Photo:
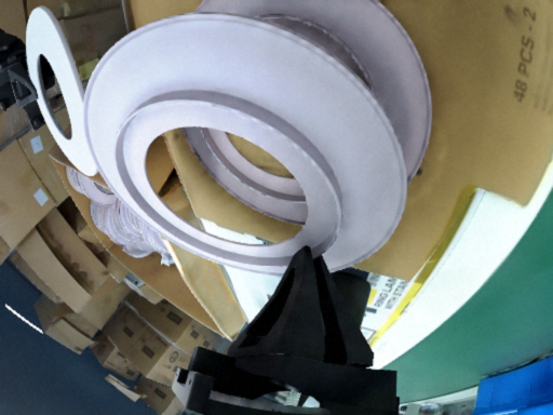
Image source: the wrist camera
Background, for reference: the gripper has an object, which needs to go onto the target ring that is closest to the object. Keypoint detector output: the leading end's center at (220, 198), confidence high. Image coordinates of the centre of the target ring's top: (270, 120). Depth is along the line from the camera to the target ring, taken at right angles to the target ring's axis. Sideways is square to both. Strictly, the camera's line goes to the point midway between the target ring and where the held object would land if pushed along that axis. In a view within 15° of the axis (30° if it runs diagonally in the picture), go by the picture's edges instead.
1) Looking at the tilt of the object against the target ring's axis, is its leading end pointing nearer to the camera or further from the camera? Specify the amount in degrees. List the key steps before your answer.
Leading end at (220, 198)
10 mm back along its center line: (214, 211)
If it were straight, that would be at (210, 209)
The difference has a component of 0.3 px nearer to the camera
At about 0.89 px/mm, that's 0.3 / 0.89 = 0.3 mm
Its back end leans asin(0.3 / 10) = 2° that way, so its leading end points further from the camera
Answer: 2 deg further
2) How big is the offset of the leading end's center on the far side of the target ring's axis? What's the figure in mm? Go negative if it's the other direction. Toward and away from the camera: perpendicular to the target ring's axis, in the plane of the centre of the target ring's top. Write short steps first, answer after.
Leading end at (220, 198), target ring at (270, 120)
Gap along the axis ≈ 52.5 mm
Pushed straight on, it lands at (263, 154)
Its miss has a component of 27.9 px further from the camera
Scale that way ≈ 1.13 px/mm
Offset = 27.9 / 1.13 = 24.7 mm
Answer: +24.7
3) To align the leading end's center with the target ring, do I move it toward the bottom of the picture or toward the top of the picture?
up
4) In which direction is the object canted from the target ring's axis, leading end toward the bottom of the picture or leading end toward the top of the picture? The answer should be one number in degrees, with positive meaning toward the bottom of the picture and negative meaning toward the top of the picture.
-15
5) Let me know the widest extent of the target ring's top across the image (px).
203
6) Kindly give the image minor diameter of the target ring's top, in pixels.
171
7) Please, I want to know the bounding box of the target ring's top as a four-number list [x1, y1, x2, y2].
[192, 14, 379, 203]
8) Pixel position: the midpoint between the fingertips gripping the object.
(307, 252)
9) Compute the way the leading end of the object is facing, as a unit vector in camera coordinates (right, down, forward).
[0.23, -0.78, 0.59]
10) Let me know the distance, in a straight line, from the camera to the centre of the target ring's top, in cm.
15.8 cm
